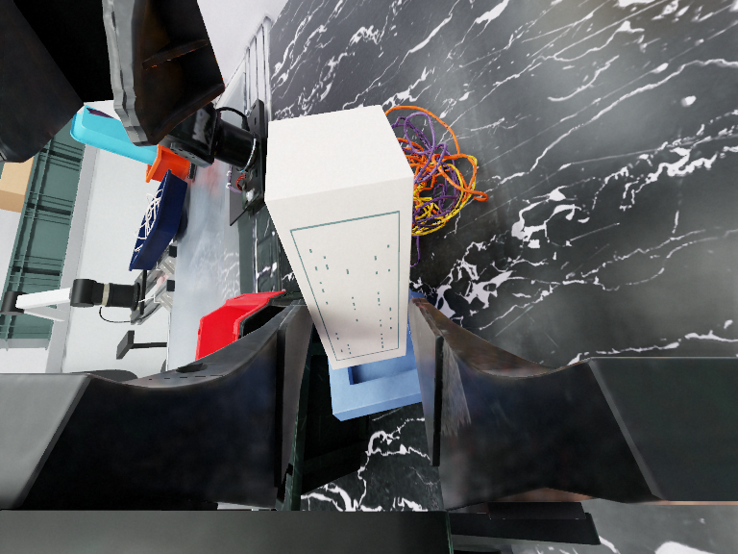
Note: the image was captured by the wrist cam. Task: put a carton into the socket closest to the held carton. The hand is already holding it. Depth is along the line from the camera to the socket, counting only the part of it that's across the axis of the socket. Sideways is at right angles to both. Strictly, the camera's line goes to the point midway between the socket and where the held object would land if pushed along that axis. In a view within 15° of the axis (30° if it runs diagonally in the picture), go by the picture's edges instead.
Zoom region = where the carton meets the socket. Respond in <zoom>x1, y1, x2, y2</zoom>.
<zoom>110, 60, 490, 440</zoom>
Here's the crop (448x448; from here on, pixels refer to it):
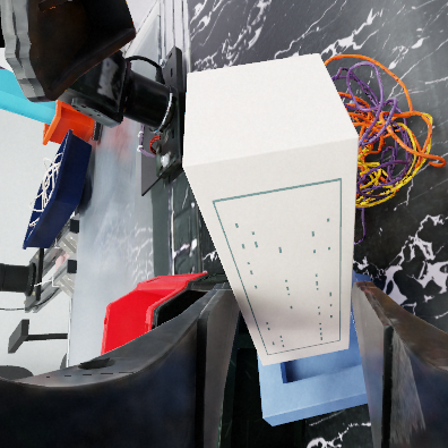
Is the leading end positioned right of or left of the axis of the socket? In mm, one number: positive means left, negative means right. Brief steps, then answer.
Leading end at (297, 314), socket at (315, 331)
Gap along the axis ≈ 22.5 mm
Pushed straight in, it lands at (306, 332)
Its miss has a component of 8.3 px left
Scale that way ≈ 1.7 px/mm
Offset = 8.3 / 1.7 = 4.9 mm
So: 4.9
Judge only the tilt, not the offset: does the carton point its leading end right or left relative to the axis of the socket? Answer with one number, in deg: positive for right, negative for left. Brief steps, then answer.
Leading end at (297, 314)
50 mm back along its center line: (288, 257)
If it were straight, that would be at (271, 260)
The difference has a component of 16.4 px right
At about 2.29 px/mm, that's 16.4 / 2.29 = 7.2 mm
Its tail end leans asin(7.2 / 50) = 8° that way, so its leading end points left
So: -8
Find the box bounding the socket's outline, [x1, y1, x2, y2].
[272, 284, 365, 384]
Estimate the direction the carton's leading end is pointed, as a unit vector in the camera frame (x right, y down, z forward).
[0.07, 0.63, 0.78]
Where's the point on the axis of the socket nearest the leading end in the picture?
(307, 312)
